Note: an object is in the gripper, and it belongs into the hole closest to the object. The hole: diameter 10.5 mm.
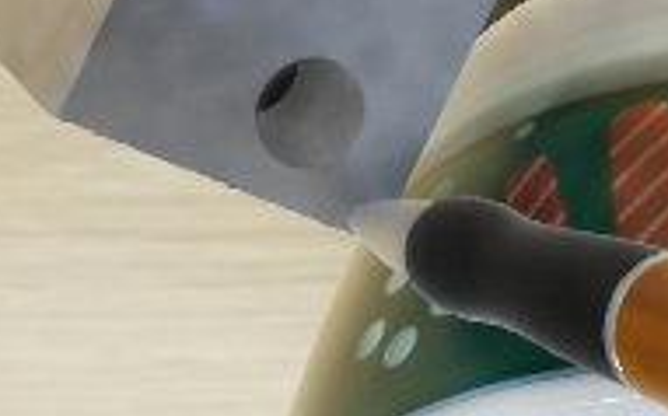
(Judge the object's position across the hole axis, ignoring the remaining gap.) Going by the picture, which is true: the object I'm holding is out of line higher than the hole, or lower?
lower
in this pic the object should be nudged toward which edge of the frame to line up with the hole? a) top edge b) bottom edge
a
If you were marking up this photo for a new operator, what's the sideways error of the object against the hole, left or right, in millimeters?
Right, 4.1 mm
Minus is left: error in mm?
4.1 mm
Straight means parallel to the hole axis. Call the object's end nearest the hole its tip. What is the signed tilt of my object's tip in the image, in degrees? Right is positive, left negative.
-5°
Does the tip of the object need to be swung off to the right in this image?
Yes.
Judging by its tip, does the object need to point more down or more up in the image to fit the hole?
up
